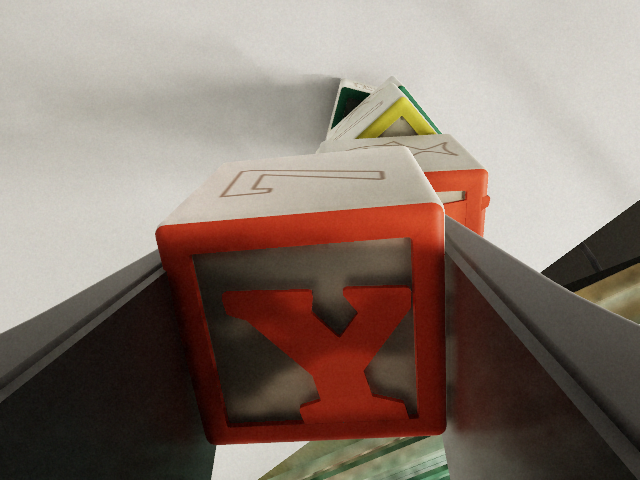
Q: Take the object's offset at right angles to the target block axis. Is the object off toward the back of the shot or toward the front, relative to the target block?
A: Toward the front
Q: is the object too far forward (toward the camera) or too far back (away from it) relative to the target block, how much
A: too far forward, 6 mm
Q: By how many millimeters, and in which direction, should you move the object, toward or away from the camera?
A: 6 mm away from the camera
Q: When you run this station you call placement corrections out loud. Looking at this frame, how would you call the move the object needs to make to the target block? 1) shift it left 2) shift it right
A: 2
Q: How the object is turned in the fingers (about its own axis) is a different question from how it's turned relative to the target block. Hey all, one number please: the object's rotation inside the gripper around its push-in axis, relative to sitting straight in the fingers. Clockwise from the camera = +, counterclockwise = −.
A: -2°
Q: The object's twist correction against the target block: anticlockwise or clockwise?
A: The twist correction is clockwise.
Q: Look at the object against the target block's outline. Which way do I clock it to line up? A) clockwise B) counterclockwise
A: A
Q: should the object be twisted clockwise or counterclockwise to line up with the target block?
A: clockwise
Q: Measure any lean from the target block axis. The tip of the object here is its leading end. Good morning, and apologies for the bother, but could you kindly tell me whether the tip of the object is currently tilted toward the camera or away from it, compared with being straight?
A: Away
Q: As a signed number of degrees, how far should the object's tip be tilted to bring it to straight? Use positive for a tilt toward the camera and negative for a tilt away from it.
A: +2°
